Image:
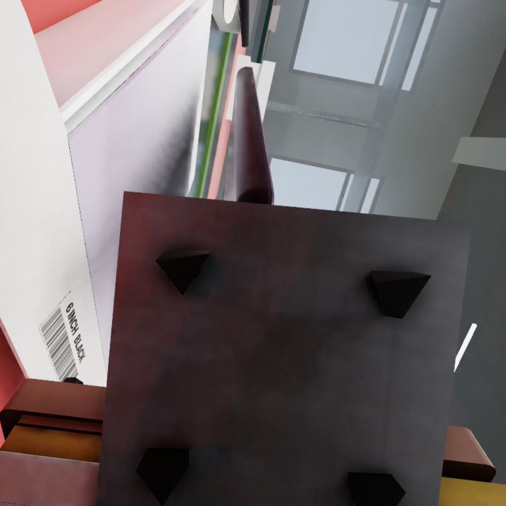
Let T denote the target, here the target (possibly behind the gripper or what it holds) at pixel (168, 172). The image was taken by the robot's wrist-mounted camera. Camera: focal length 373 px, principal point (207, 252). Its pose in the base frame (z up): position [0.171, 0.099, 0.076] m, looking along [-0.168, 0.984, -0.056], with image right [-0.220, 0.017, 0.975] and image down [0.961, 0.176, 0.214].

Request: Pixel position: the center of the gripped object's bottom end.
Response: (223, 226)
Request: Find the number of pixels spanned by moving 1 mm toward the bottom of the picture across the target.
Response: 2.1
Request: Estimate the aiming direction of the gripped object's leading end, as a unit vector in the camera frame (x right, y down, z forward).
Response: [-1.00, -0.09, 0.01]
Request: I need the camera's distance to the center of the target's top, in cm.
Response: 18.4 cm
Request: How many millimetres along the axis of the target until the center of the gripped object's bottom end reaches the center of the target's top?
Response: 31.3 mm
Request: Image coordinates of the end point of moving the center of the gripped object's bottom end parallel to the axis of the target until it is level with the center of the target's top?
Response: (160, 212)
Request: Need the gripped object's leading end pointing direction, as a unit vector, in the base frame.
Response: [0.13, -0.02, -0.99]
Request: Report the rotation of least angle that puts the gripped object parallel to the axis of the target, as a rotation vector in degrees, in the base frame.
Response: [1, 7, 0]
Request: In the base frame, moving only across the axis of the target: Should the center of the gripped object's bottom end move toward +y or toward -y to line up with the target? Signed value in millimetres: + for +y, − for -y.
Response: -4.2
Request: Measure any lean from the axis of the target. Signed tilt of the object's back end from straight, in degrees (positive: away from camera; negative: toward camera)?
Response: +3.4°
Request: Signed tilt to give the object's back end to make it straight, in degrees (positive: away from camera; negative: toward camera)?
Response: -3.4°
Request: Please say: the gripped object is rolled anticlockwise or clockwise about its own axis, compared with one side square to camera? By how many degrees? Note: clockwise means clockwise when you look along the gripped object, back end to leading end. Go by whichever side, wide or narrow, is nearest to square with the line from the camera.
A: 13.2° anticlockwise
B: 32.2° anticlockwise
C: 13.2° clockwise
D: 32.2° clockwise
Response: B
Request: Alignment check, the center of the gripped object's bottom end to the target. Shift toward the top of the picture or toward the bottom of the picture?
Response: Up
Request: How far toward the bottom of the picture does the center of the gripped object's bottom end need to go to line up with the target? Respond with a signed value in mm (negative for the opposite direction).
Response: -19.7
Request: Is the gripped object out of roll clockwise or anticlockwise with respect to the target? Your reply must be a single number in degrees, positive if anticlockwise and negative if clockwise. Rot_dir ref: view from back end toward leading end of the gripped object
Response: -7.9
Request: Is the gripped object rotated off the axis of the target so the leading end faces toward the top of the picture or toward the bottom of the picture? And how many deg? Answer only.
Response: Down, 6.6°
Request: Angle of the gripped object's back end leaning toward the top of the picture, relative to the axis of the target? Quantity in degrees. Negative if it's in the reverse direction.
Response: 6.6
